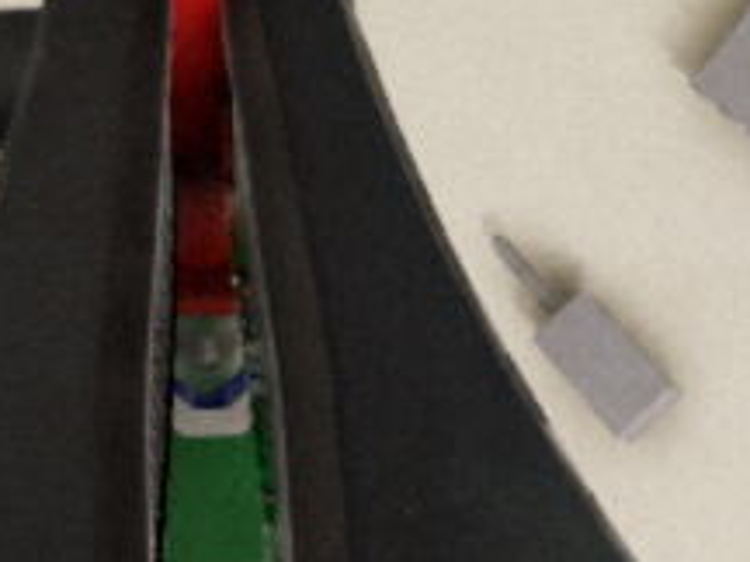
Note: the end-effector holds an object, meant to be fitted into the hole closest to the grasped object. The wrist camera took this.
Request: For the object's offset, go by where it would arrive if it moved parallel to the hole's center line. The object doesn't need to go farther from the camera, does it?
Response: Yes, it does.
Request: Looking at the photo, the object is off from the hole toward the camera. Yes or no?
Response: Yes
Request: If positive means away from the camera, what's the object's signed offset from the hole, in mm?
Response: -2 mm
